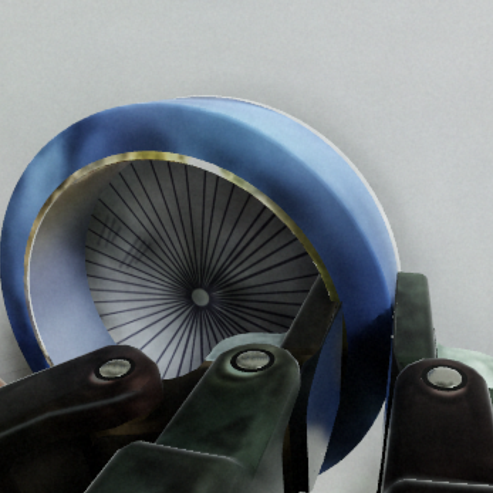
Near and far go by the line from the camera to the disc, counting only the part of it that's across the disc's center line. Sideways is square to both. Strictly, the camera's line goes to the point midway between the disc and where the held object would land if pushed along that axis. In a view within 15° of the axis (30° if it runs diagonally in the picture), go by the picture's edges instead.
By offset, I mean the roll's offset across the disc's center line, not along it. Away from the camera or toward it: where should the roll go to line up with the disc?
Away from it
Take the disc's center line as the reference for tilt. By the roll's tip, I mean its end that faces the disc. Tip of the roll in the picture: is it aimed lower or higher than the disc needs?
higher
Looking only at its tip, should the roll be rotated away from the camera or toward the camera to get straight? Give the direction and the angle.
Away from the camera, 2°
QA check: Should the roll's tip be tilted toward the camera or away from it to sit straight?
The tip should be tilted 2° away from the camera.
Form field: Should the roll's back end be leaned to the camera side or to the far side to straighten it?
The back end should be leaned 2° to the camera side.
